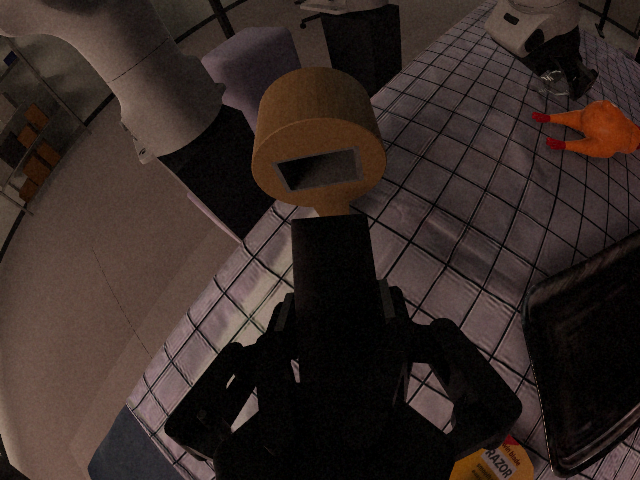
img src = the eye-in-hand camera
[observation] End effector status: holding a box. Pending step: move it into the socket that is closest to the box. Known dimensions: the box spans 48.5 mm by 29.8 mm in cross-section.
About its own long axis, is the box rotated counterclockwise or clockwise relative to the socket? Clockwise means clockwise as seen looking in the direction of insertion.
clockwise
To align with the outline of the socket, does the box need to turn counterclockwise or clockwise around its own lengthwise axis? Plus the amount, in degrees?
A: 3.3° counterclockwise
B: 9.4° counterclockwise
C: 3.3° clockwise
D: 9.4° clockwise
B
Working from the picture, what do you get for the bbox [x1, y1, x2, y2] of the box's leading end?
[290, 211, 367, 239]
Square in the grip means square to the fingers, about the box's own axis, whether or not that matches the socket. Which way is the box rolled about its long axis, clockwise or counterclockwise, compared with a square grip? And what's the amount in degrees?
clockwise, 10.1°
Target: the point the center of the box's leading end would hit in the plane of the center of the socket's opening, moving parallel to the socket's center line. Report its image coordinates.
(326, 189)
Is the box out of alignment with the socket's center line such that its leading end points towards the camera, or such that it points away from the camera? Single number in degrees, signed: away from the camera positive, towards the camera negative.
-0.4
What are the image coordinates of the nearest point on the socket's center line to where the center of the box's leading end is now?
(322, 210)
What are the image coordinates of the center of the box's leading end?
(329, 226)
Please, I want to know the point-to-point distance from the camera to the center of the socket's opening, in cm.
18.7 cm
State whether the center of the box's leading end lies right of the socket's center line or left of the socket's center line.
right
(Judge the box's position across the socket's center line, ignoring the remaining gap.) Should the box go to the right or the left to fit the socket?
It should go to the left.
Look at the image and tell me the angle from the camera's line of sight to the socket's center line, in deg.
49.8°
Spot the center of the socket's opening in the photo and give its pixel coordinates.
(319, 171)
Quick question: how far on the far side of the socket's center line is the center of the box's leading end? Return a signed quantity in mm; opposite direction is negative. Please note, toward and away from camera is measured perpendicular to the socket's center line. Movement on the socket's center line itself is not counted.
21.0
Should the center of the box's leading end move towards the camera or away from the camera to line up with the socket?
towards
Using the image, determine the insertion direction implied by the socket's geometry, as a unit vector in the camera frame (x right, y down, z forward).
[-0.06, -0.90, 0.44]
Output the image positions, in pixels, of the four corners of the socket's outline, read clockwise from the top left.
(276, 163), (354, 148), (358, 179), (290, 190)
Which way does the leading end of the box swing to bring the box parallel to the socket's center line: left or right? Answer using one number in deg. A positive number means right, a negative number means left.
0.8
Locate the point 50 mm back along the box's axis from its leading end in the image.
(336, 299)
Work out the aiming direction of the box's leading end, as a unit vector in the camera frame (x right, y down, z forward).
[-0.07, -0.90, 0.43]
